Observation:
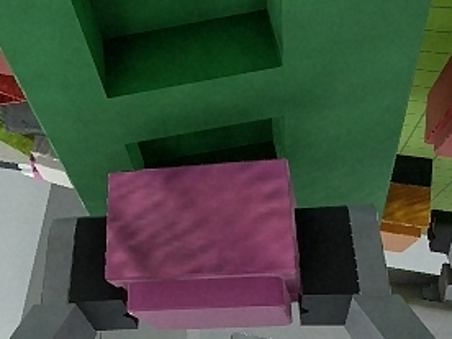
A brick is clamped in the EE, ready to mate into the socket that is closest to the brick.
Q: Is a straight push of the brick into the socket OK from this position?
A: No. Tilt the brick's back end 7.8° right and 10.5° toward the camera, pivoting on its leading end. Twist it 5.0° clockwise, as seen from its back end. Shift the brick 1.0 mm right and 12.5 mm away from the camera. Then slide it straight in.

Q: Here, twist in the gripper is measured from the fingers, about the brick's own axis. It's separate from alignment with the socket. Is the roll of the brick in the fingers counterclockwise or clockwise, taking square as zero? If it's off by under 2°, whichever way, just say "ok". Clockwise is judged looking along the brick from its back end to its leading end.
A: Counterclockwise

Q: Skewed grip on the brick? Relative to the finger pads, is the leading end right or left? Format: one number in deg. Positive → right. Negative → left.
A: 0.1

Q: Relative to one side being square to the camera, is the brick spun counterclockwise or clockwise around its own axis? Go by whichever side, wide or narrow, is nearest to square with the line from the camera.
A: Counterclockwise
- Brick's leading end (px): (210, 191)
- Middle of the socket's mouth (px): (211, 169)
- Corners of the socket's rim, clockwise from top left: (124, 144), (284, 115), (285, 191), (150, 215)
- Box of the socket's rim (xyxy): [124, 115, 285, 215]
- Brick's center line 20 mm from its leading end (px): (213, 297)
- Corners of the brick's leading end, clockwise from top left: (107, 171), (286, 157), (297, 208), (150, 217)
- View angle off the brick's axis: 72.7°
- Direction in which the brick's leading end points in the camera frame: [-0.01, -0.90, 0.43]
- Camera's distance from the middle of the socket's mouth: 15.6 cm
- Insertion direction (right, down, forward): [-0.12, -0.80, 0.59]
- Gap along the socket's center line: 11.8 mm
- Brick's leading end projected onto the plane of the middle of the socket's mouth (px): (201, 140)
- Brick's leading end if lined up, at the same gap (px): (220, 218)
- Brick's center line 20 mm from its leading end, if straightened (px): (227, 290)
